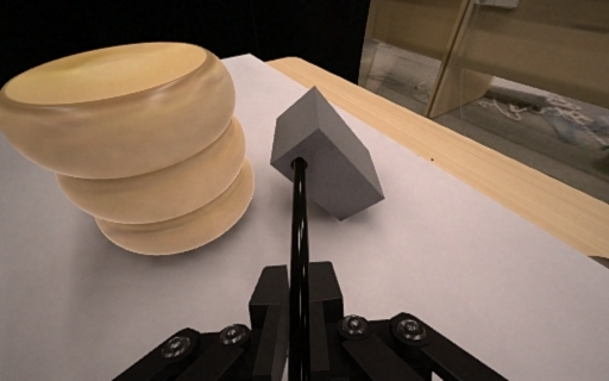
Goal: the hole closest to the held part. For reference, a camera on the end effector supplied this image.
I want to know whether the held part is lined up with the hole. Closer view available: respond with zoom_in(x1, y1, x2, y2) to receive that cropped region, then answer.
zoom_in(240, 110, 360, 230)
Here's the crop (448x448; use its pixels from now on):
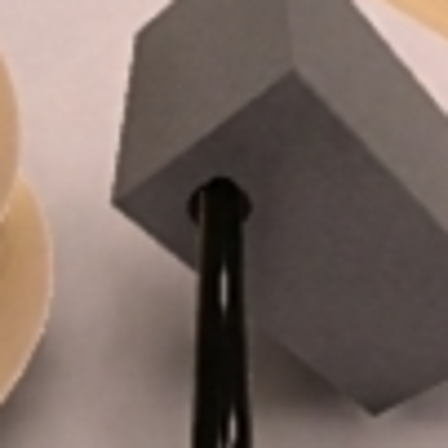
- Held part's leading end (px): (220, 183)
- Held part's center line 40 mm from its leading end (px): (222, 401)
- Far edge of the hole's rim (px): (219, 232)
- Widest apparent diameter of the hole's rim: 64 px
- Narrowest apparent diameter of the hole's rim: 50 px
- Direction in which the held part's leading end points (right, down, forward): [-0.02, -0.69, 0.72]
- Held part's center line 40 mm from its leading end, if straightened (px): (219, 403)
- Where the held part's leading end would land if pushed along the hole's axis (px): (221, 168)
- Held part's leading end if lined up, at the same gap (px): (219, 223)
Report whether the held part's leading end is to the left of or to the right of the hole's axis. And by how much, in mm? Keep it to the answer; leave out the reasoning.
Right, 0.2 mm
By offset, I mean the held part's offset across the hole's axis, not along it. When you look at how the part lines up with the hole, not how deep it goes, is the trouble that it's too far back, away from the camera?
No
